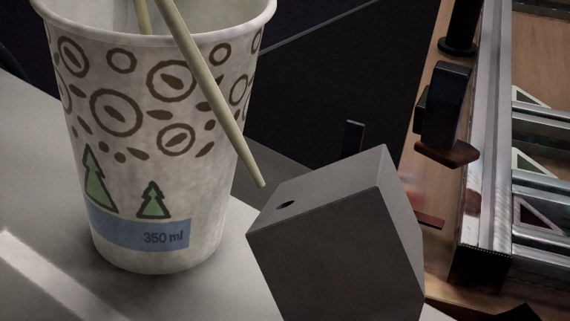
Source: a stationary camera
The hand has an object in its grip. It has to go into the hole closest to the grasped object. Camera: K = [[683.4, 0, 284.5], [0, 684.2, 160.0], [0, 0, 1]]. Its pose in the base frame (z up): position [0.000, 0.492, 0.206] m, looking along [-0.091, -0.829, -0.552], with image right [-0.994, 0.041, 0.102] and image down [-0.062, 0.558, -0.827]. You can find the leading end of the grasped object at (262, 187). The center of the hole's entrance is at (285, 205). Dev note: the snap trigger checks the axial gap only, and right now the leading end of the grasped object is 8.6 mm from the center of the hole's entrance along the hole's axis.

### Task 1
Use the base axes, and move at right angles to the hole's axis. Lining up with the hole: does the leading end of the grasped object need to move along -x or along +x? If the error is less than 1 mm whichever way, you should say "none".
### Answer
-x

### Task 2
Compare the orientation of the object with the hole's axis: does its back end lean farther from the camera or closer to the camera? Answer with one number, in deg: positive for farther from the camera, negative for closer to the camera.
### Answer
7

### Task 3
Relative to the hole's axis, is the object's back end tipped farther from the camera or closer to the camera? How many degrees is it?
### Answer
7° farther

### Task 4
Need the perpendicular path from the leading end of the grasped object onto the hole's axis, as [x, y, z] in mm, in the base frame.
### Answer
[-3.8, -2.9, 0.7]

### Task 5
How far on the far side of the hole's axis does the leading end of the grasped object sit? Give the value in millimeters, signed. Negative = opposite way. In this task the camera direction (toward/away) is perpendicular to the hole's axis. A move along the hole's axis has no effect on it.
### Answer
-2

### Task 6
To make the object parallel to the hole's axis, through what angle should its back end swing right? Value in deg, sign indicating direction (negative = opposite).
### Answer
4

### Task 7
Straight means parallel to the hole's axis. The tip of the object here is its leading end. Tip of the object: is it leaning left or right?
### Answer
Right.

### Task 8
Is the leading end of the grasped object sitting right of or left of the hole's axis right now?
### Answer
Left

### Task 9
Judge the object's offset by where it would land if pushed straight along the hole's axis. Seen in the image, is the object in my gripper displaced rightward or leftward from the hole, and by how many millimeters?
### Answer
Leftward, 4 mm

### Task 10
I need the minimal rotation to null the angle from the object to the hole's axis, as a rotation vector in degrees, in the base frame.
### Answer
[-6, -5, 1]

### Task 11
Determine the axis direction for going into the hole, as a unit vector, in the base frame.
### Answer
[-0.47, 0.40, -0.79]

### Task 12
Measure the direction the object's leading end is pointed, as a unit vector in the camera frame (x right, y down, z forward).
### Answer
[0.46, 0.89, 0.03]

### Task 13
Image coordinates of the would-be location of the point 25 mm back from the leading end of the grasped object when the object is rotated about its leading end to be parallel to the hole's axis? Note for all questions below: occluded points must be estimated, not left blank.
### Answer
(229, 113)

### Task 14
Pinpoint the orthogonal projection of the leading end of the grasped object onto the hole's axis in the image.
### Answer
(274, 180)

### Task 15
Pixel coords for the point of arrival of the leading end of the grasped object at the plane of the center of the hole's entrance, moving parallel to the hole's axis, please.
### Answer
(273, 211)
